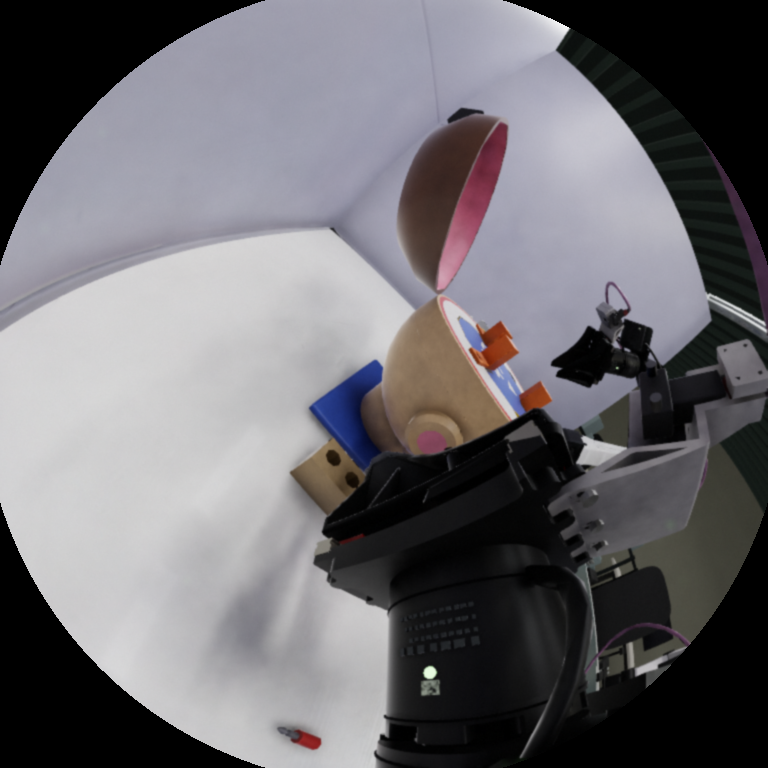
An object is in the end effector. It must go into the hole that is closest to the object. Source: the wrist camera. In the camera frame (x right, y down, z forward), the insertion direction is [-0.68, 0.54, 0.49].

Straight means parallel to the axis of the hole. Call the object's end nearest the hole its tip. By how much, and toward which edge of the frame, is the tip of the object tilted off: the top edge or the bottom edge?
11° toward the top edge
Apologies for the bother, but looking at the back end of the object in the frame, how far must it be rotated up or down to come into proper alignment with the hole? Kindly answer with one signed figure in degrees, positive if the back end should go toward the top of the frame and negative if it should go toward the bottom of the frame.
+11°
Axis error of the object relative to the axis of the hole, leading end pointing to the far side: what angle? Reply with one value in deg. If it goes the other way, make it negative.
6
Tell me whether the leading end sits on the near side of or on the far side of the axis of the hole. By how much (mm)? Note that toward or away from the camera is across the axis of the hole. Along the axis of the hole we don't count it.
4 mm to the near side
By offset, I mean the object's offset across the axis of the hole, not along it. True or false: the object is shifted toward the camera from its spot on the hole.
True
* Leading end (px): (365, 472)
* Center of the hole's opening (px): (352, 479)
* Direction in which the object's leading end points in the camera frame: [-0.71, 0.35, 0.61]
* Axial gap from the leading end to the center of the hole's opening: 19 mm
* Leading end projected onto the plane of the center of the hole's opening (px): (349, 480)
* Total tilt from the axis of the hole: 13°
